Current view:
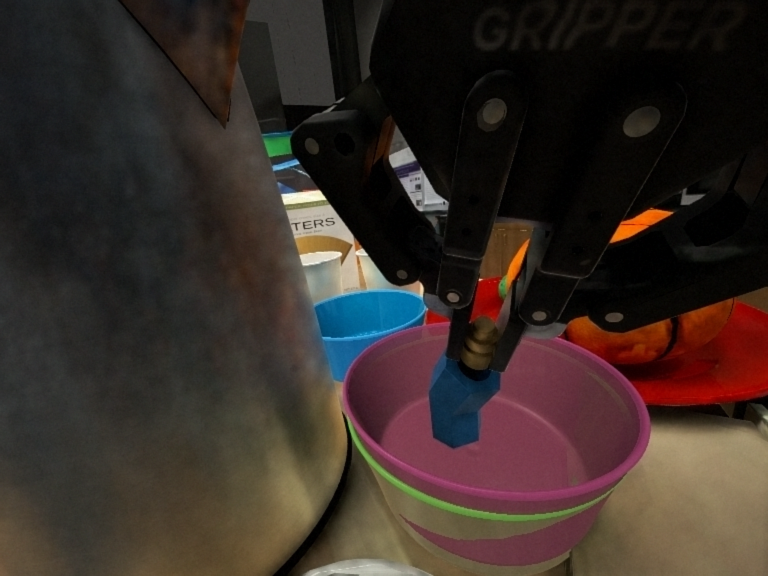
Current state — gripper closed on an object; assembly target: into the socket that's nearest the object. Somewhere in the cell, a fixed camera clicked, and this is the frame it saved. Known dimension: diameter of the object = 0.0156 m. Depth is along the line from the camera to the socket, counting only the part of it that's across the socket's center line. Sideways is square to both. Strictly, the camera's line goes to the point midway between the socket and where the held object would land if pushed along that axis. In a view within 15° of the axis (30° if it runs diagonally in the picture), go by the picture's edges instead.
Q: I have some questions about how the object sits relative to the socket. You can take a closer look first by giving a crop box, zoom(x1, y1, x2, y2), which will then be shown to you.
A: zoom(420, 310, 520, 410)
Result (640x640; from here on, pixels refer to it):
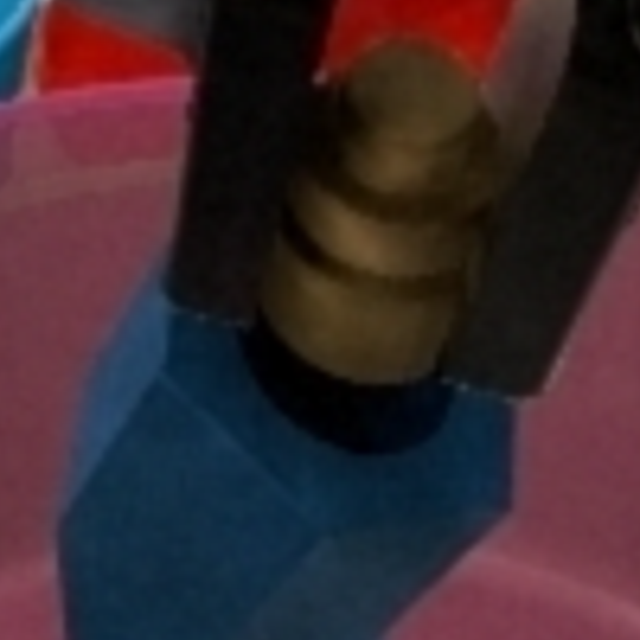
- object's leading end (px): (362, 287)
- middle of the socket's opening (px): (345, 347)
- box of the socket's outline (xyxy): [236, 248, 453, 455]
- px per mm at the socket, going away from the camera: 10.5
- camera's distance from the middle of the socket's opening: 14.8 cm
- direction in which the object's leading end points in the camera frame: [0.09, 0.69, 0.72]
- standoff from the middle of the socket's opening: 5 mm
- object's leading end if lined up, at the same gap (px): (370, 315)
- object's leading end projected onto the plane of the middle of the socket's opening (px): (337, 320)

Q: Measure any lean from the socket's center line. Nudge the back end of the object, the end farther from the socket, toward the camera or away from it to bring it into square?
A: Away from it

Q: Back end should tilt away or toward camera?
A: away

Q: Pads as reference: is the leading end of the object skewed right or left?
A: right

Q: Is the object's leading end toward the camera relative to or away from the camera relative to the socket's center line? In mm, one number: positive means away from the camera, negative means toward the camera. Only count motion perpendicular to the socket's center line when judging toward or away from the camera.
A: 2
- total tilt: 15.3°
